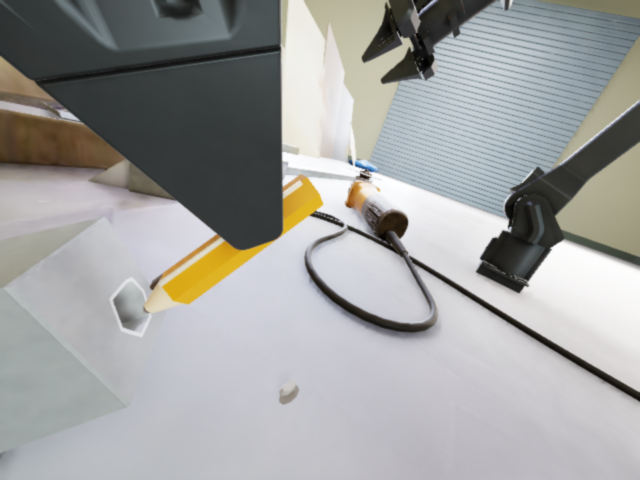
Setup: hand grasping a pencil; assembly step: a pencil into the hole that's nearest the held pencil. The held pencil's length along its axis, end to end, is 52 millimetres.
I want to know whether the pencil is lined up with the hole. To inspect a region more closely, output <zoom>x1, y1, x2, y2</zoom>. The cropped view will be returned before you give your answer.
<zoom>20, 190, 290, 460</zoom>
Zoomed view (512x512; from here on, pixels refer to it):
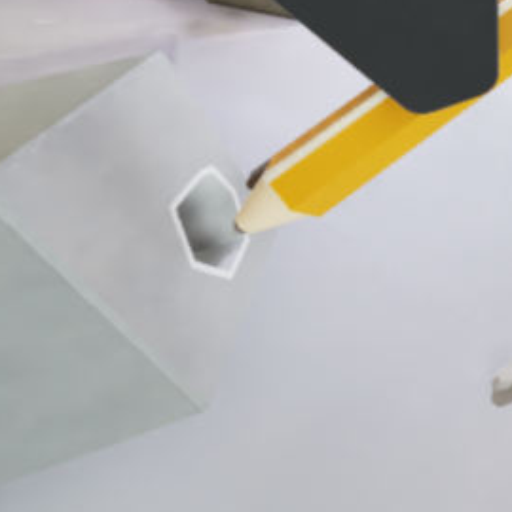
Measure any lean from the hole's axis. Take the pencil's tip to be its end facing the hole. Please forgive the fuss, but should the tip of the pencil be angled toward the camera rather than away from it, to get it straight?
Yes
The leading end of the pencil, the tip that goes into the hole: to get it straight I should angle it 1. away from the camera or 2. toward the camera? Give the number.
2
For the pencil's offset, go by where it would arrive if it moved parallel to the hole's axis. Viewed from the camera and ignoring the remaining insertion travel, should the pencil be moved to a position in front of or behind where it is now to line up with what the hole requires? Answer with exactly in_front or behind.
behind
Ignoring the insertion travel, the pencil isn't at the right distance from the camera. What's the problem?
It's too close to the camera.
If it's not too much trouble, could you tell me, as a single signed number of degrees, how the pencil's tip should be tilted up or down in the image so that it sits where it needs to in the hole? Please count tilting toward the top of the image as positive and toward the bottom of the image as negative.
+21°
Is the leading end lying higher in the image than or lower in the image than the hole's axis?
lower
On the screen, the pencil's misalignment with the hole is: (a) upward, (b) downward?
(b) downward
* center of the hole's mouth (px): (214, 221)
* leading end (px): (229, 235)
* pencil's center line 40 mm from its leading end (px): (483, 50)
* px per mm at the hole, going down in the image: 7.3
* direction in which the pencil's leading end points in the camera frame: [-0.80, 0.60, -0.08]
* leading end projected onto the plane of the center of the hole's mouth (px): (196, 245)
